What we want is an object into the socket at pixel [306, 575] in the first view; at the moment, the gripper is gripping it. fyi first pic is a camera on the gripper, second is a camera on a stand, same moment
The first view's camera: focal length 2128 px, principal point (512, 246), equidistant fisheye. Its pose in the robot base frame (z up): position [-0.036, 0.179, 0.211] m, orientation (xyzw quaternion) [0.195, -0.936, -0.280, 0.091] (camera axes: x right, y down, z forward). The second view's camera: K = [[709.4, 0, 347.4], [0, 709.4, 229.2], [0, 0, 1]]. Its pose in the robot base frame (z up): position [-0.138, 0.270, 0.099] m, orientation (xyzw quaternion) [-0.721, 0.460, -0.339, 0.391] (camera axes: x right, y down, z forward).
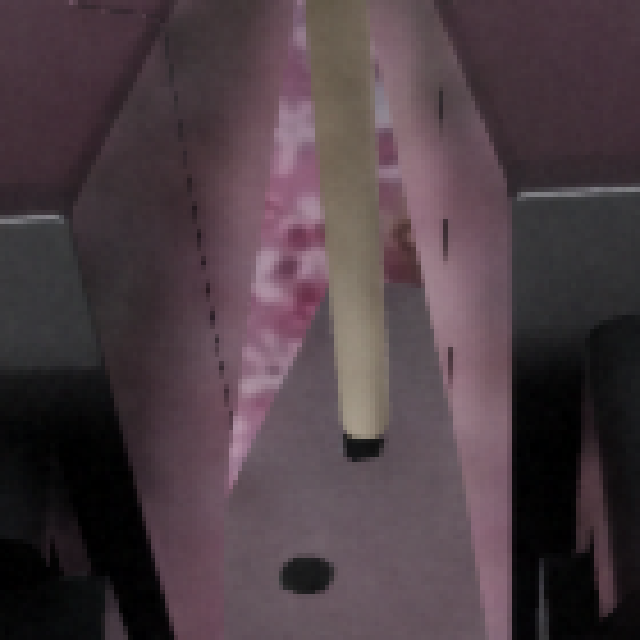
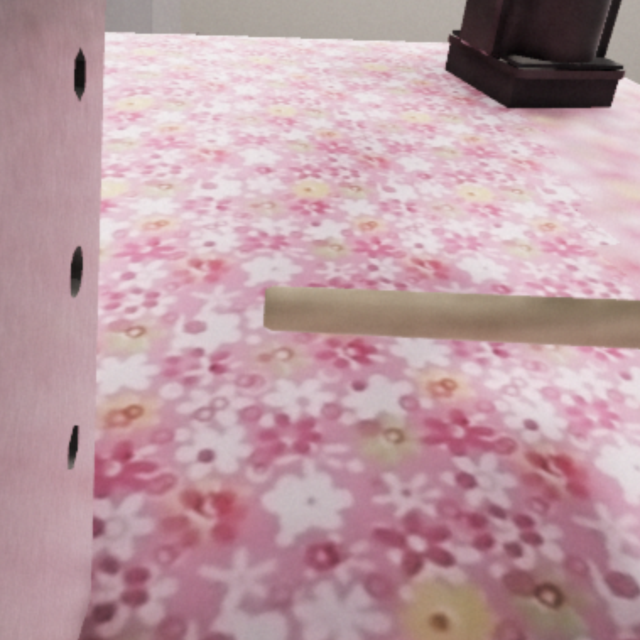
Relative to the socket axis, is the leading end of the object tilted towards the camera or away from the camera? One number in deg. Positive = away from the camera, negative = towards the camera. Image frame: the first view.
1

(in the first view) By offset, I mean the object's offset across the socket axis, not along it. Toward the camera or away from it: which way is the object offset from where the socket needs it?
Toward

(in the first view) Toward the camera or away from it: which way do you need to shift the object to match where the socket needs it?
Away

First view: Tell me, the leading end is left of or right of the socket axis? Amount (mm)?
Right, 7 mm

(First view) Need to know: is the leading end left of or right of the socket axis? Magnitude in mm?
Right, 7 mm
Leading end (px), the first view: (366, 426)
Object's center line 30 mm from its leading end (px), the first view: (347, 151)
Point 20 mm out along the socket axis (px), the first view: (288, 417)
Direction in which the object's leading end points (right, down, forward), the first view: [0.01, 0.82, 0.57]
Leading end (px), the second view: (264, 307)
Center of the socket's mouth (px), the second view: (76, 271)
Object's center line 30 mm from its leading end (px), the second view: (548, 320)
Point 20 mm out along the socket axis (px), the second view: (265, 282)
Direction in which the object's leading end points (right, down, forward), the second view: [-0.99, -0.06, -0.13]
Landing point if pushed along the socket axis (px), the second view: (57, 296)
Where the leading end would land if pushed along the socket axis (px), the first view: (379, 582)

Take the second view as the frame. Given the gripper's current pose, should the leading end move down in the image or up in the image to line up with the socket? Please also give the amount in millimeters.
Up, 3 mm

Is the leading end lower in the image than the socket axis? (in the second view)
Yes
